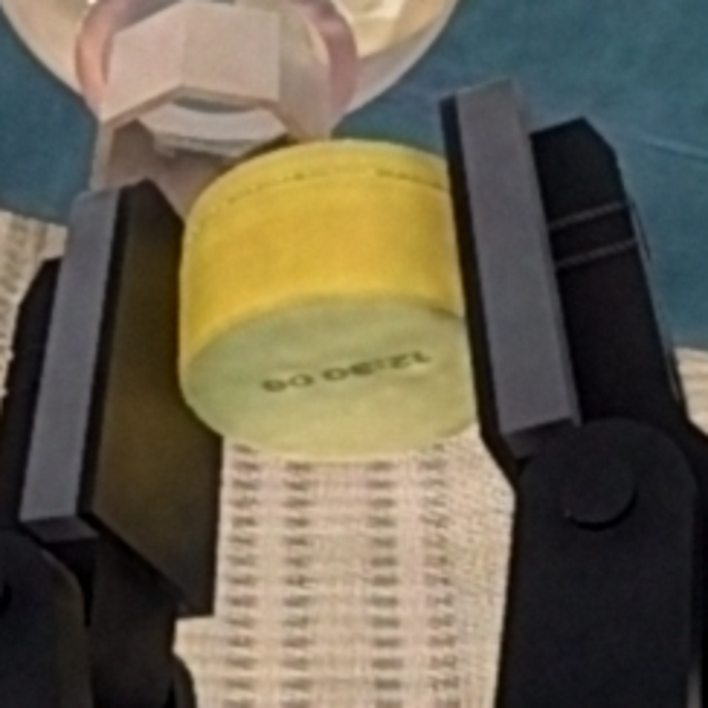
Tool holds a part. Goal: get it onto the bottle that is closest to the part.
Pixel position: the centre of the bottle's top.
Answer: x=208, y=174

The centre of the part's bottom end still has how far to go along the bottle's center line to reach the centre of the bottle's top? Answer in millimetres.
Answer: 8.8 mm

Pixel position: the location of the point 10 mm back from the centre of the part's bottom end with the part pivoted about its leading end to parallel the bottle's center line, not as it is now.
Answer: x=343, y=320

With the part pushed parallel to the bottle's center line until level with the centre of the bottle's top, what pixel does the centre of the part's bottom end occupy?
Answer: x=339, y=174

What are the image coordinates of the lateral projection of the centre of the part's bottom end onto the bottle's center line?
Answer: x=204, y=239

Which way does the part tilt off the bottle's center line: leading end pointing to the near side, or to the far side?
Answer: near side

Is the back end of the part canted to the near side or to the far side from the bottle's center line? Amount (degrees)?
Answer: far side, 4°
